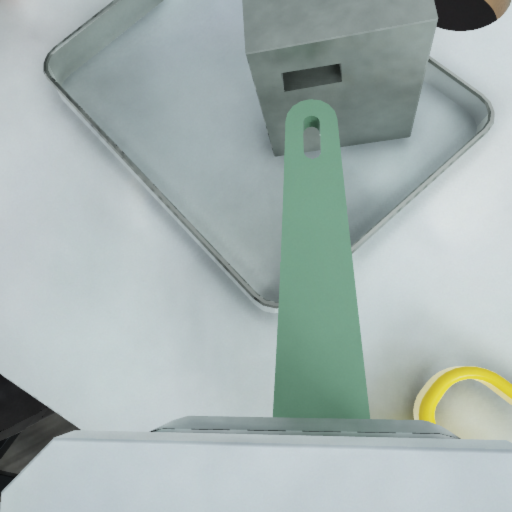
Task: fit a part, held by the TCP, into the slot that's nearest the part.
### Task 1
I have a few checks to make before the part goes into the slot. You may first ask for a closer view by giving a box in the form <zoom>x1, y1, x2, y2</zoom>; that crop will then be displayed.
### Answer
<zoom>160, 0, 460, 300</zoom>
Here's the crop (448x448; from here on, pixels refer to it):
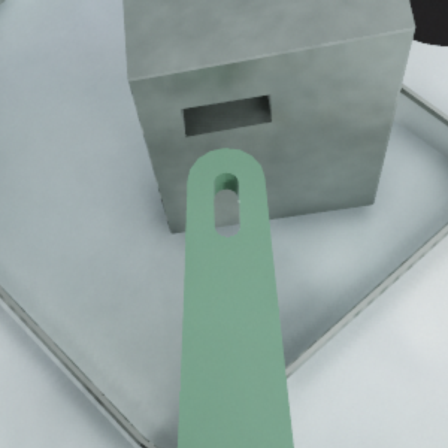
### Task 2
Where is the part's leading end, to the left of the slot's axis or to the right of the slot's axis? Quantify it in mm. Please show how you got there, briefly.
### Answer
Leading end at (224, 157), slot at (226, 116)
Gap along the axis ≈ 15.1 mm
Pushed straight in, it lands at (219, 113)
Its miss has a component of 6.6 px left
Scale that way ≈ 3.5 px/mm
Offset = 6.6 / 3.5 = 1.9 mm
=> left, 1.9 mm
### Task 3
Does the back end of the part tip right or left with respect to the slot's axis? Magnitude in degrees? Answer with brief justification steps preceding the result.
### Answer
Leading end at (224, 157)
50 mm back along its center line: (230, 319)
If it were straight, that would be at (243, 319)
The difference has a component of 12.7 px left
At about 3.92 px/mm, that's 12.7 / 3.92 = 3.2 mm
Its back end leans asin(3.2 / 50) = 4° that way, so its leading end points right
=> left, 4°
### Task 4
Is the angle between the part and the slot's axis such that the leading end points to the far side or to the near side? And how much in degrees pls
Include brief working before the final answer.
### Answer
If it were straight, the part would be seen about 54° from end-on
It's seen about 53° from end-on
Its back end leans 54 - 53 = 1° to the near side, so its leading end points to the far side
=> far side, 1°
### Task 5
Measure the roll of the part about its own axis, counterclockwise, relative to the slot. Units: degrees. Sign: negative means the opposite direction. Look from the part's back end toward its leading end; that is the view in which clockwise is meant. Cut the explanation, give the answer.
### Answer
-4
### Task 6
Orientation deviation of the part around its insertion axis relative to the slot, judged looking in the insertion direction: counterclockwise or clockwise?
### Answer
clockwise
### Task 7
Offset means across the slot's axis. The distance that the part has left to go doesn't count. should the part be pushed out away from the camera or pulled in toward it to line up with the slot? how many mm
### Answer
pushed out away from the camera, 1.7 mm
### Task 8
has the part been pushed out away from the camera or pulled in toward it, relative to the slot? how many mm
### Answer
pulled in toward the camera, 1.7 mm
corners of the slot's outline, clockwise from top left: (180, 109), (271, 93), (271, 122), (185, 137)
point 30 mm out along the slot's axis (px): (237, 205)
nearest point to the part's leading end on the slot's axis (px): (231, 159)
